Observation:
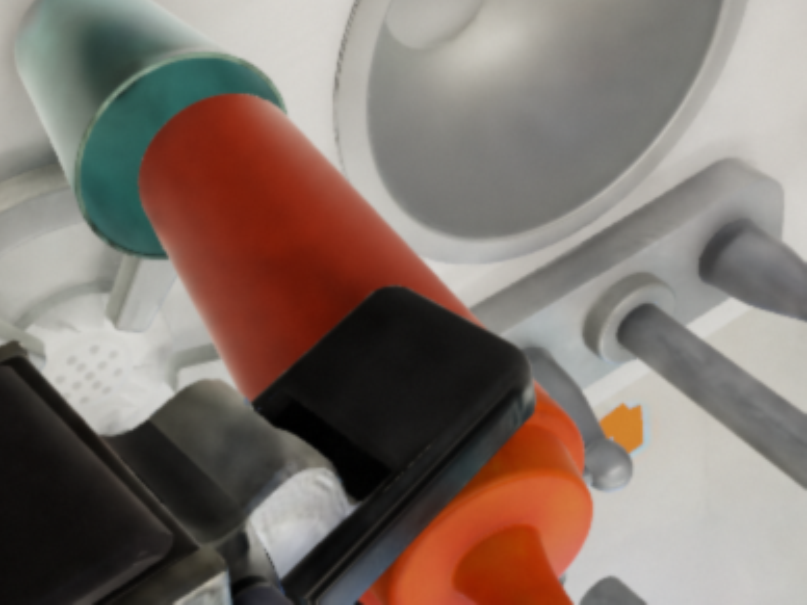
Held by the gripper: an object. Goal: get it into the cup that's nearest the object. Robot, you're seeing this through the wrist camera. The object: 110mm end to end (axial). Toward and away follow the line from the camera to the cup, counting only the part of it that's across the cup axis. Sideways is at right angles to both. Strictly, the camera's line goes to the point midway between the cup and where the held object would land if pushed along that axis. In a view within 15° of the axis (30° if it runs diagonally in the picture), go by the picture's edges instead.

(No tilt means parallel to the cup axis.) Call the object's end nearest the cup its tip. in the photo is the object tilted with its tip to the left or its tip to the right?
right

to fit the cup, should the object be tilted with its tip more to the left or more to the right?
left

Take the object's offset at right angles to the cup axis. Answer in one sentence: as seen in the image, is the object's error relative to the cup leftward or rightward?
Its error is rightward.
